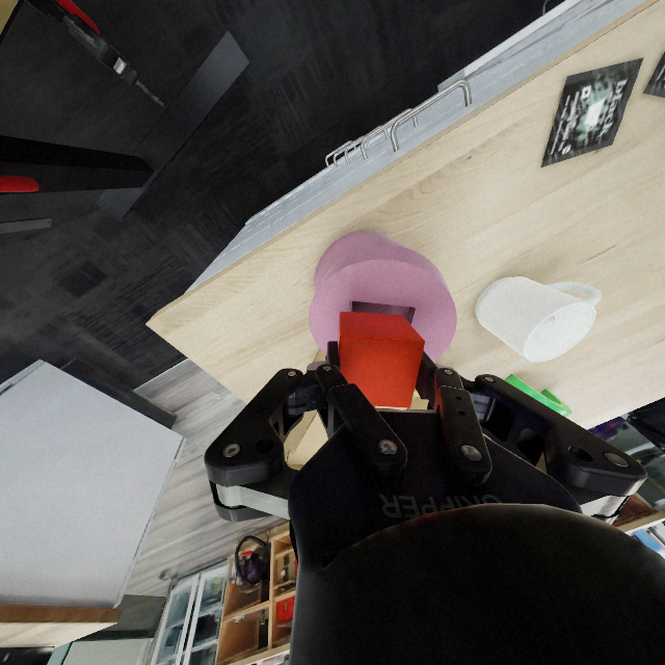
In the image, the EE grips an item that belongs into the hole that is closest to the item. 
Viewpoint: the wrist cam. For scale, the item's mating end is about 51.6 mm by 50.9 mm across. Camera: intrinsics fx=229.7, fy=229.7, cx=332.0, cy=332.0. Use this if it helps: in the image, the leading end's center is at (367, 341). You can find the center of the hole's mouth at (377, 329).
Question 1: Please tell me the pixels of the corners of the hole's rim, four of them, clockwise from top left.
(348, 300), (415, 307), (402, 355), (346, 347)
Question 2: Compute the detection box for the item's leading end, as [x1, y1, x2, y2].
[335, 310, 402, 369]
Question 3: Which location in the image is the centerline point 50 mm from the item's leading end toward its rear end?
(376, 373)
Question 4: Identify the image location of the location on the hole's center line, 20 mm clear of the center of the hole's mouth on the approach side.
(376, 344)
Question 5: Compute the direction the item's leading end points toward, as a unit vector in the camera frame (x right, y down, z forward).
[0.03, -0.37, 0.93]
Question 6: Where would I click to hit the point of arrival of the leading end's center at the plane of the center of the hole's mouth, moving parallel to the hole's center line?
(368, 330)
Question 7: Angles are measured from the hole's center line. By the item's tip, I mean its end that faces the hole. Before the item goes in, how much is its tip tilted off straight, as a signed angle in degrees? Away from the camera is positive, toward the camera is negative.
+17°
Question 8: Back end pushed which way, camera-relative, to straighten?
Away from the camera.
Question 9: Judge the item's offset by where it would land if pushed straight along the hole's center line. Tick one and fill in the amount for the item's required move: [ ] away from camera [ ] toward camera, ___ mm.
Toward camera, 2 mm
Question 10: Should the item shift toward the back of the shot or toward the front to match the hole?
Toward the front
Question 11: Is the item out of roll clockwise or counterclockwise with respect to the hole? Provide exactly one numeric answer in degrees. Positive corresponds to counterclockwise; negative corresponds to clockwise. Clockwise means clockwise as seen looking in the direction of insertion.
-1
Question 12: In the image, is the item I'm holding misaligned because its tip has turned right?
No
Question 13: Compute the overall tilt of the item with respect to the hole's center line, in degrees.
20 deg
